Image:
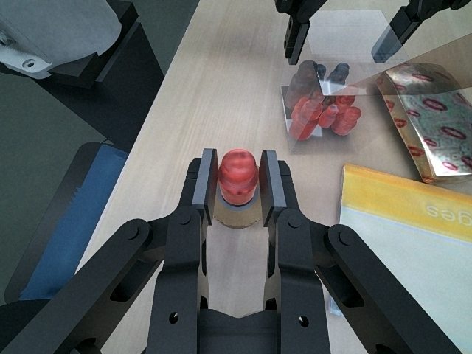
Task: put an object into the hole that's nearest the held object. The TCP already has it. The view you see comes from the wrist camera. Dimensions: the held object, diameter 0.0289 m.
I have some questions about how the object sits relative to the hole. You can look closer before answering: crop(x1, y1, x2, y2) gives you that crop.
crop(200, 140, 300, 240)
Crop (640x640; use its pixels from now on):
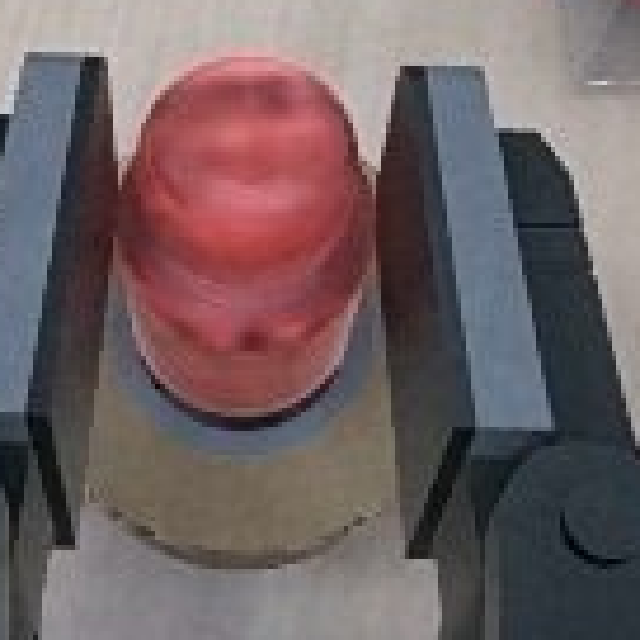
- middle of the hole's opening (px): [242, 324]
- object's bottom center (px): [241, 310]
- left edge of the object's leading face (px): [133, 307]
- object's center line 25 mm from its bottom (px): [244, 245]
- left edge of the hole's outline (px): [135, 321]
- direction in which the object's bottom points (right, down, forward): [0.00, 0.35, 0.94]
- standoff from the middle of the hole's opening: 12.9 mm
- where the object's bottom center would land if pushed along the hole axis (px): [240, 335]
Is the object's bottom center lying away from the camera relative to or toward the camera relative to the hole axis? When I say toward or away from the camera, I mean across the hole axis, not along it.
toward
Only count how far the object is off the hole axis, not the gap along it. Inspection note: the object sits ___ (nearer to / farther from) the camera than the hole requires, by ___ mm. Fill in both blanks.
Nearer to, 1.7 mm
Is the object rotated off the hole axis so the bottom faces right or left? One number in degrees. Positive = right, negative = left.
0
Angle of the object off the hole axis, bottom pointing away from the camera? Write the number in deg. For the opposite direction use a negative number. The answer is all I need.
0
